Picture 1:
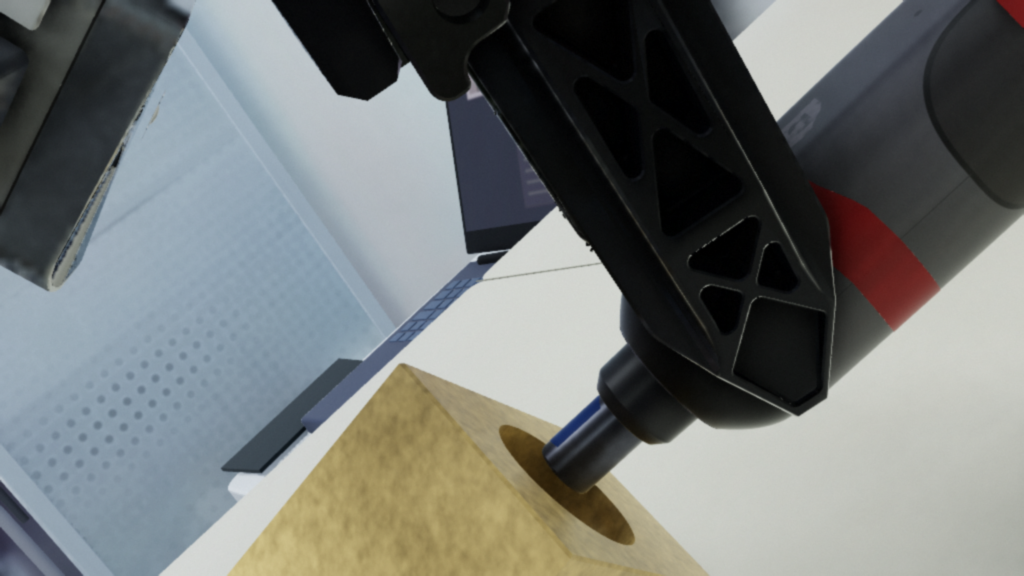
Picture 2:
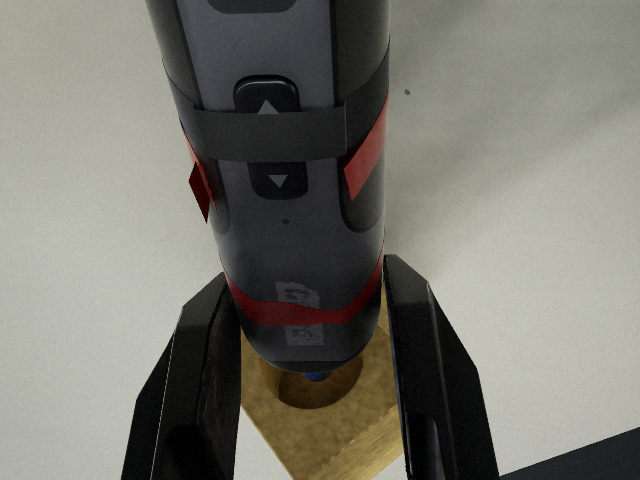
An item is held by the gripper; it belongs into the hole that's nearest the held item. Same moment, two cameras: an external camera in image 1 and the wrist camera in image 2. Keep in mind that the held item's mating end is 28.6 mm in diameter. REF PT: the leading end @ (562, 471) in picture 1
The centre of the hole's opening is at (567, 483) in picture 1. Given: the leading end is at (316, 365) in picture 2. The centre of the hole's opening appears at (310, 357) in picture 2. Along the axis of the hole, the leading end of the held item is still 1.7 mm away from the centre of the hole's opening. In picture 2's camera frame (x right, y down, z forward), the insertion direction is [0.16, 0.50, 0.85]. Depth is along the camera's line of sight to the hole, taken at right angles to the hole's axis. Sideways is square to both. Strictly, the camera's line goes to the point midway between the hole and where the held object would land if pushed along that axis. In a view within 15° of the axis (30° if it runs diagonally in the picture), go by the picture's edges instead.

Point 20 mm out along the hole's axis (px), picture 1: (642, 395)
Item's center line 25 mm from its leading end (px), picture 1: (671, 373)
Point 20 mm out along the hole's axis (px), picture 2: (298, 330)
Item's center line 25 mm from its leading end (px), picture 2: (311, 323)
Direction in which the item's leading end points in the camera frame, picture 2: [0.05, 0.58, 0.82]
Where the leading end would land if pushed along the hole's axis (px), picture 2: (317, 367)
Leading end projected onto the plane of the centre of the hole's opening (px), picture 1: (556, 479)
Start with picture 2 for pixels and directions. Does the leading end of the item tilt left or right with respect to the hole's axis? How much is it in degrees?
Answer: 7.9° left
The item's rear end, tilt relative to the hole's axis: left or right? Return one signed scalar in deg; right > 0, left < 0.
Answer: 7.9
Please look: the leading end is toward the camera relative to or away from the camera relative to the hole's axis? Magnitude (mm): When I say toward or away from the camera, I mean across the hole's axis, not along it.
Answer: 4 mm toward
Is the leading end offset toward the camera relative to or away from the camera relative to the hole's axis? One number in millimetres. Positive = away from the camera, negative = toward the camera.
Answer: -4
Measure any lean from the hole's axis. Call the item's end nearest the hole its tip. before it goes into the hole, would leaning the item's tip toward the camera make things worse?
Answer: yes
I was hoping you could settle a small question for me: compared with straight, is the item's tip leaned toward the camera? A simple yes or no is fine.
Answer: Yes
